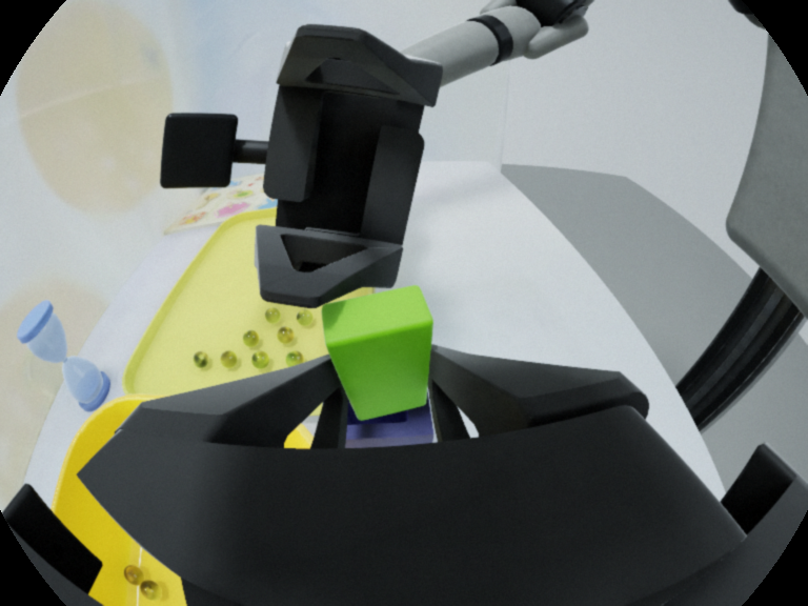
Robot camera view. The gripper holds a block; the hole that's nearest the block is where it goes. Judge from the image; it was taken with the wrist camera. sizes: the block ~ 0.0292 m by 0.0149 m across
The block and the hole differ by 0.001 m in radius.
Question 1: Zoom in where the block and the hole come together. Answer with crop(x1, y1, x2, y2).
crop(280, 230, 510, 460)
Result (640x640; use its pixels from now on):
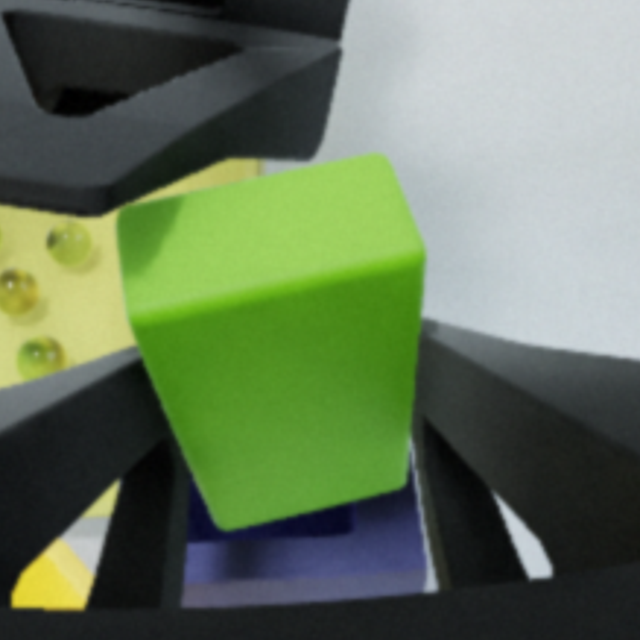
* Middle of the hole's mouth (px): (257, 494)
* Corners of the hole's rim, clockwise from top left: (165, 454), (350, 444), (358, 534), (160, 543)
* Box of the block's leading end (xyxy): [201, 406, 409, 536]
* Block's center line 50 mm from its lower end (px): (271, 276)
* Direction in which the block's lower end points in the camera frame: [0.02, 0.65, 0.76]
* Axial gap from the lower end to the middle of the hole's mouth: 9.5 mm
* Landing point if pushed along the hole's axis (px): (306, 500)
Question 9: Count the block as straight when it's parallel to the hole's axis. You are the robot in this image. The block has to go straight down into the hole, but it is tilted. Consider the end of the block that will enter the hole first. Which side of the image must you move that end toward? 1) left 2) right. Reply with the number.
1
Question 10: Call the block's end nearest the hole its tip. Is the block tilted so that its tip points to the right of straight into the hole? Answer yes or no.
yes
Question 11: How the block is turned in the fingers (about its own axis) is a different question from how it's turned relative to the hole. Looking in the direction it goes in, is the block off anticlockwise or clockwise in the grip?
anticlockwise
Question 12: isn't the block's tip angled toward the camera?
no
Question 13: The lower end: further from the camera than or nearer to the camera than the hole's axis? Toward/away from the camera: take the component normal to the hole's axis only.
Nearer
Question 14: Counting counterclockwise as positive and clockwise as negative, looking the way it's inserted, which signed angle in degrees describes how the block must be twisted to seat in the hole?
-10°
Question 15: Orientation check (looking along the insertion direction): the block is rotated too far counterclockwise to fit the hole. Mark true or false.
True
